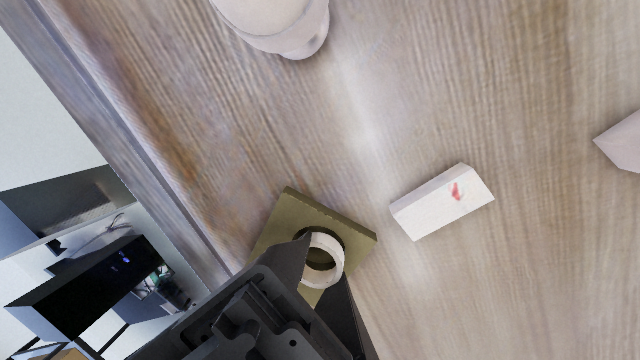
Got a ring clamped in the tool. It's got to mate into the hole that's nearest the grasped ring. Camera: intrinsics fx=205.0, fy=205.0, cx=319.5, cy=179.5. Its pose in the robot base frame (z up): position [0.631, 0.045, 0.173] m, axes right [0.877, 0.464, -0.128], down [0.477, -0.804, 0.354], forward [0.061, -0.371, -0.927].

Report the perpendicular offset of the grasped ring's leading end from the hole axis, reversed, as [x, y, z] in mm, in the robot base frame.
[-2.6, 0.6, 0.0]
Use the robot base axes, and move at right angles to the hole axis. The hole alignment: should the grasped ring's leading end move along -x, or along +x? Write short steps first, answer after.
Move right ≈ -2.2 mm, along [0.95, 0.32, 0.00]
Move farther from the camera ≈ -1.4 mm, along [0.32, -0.95, 0.00]
x: -2.2 × 0.95 + -1.4 × 0.32 = -2.5 mm
So: -x
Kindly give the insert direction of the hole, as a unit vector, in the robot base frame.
[0.00, 0.00, -1.00]
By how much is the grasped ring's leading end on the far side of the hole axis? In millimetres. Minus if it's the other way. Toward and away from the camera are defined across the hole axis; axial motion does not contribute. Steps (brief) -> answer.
Leading end at x=319, y=254, hole at x=317, y=249
Gap along the axis ≈ 4.1 mm
Pushed straight in, it lands at x=320, y=251
Its miss has a component of 1.3 px farther from the camera
Scale that way ≈ 0.94 px/mm
Offset = 1.3 / 0.94 = 1.4 mm
So: 1.4
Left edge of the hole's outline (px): x=291, y=243
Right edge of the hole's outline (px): x=344, y=255
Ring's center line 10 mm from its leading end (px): x=316, y=261
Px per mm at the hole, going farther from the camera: 0.9
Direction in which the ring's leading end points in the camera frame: [0.20, -0.25, 0.95]
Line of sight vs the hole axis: 40°
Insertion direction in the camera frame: [0.13, -0.35, 0.93]
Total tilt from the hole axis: 7°
